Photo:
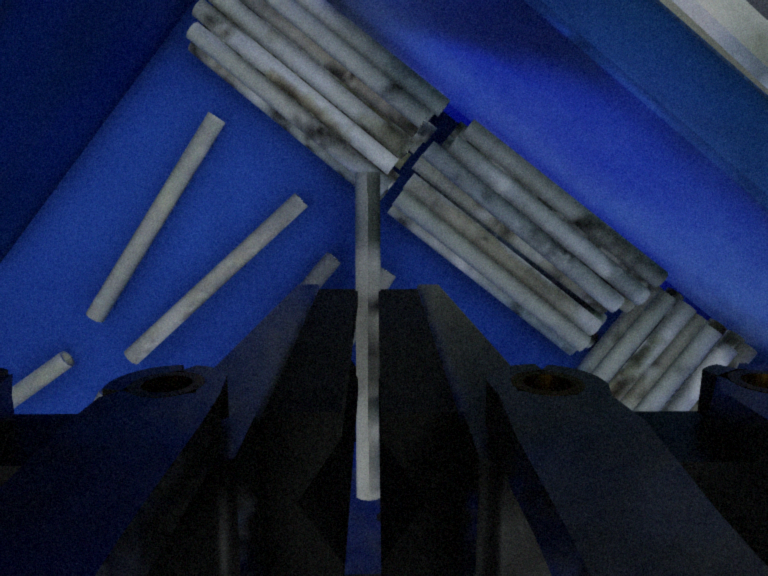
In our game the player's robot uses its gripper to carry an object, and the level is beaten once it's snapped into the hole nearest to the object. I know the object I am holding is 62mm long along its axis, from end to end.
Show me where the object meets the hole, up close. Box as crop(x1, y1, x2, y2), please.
crop(230, 316, 490, 576)
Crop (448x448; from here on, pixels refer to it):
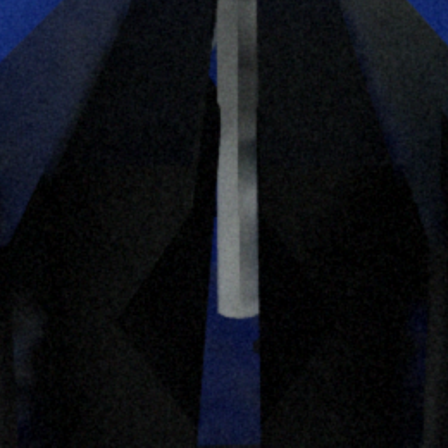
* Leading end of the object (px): (239,310)
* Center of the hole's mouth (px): (282,345)
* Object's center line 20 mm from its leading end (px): (238,132)
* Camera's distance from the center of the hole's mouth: 13.4 cm
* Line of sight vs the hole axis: 65 degrees
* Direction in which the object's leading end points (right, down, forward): [0.01, 1.00, 0.03]
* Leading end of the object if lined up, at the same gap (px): (281,292)
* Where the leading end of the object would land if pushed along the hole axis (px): (241,364)

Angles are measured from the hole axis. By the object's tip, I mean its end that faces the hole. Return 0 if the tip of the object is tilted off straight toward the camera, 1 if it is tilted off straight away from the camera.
0

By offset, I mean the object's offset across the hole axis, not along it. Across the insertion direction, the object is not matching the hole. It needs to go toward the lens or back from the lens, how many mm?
Back from the lens, 4.5 mm.

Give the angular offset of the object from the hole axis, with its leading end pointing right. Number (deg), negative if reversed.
-1

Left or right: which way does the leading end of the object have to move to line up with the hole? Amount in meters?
0.0048 m right

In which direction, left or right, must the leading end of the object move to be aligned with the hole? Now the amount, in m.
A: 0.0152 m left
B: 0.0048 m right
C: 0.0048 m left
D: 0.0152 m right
B
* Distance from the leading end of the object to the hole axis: 0.0066 m
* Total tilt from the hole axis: 4 degrees
